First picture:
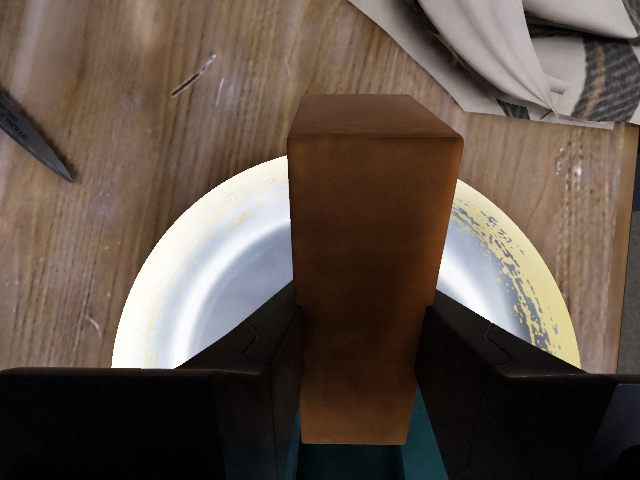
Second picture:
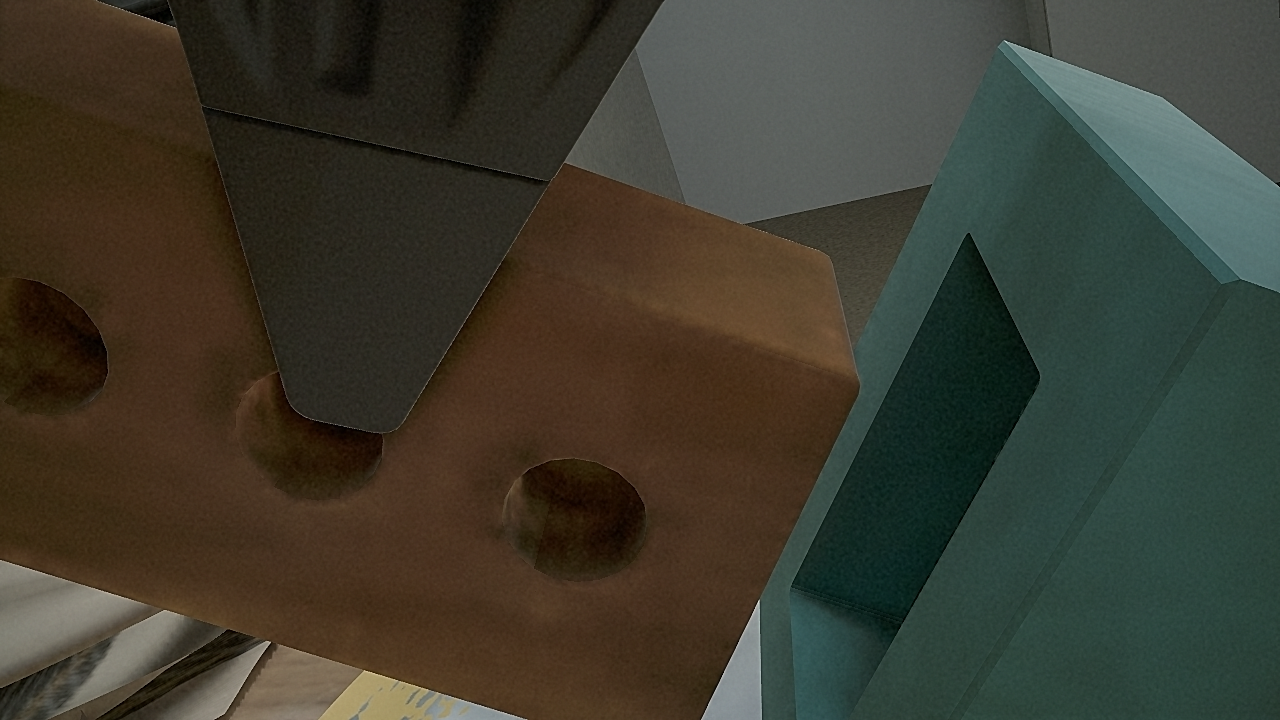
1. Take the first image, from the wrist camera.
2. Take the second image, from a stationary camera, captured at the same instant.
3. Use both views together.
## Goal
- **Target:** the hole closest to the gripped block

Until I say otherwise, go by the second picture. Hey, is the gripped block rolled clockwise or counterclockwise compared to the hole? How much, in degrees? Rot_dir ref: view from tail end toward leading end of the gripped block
Counterclockwise, 1°

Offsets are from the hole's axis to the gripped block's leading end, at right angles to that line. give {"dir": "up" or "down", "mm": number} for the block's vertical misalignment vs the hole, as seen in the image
{"dir": "down", "mm": 4.3}

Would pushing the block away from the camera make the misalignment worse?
Yes

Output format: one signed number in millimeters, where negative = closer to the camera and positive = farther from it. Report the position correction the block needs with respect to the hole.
-3.1

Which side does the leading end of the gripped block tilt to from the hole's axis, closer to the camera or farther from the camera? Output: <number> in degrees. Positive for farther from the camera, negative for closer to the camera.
0
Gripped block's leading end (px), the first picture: (349, 377)
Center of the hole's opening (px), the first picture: (346, 412)
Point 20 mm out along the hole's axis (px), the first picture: (349, 378)
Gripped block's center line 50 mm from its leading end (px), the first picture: (354, 271)
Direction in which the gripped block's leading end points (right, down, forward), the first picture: [0.00, 0.86, 0.50]
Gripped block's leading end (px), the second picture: (760, 505)
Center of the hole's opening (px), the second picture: (887, 507)
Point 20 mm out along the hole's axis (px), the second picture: (725, 455)
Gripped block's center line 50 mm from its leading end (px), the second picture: (351, 372)
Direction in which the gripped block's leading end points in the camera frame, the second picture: [0.95, 0.32, 0.08]
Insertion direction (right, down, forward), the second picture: [0.95, 0.31, 0.07]
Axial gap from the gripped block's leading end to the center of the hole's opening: 13.7 mm
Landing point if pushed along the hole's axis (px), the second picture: (868, 540)
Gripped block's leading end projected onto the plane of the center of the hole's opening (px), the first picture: (347, 400)
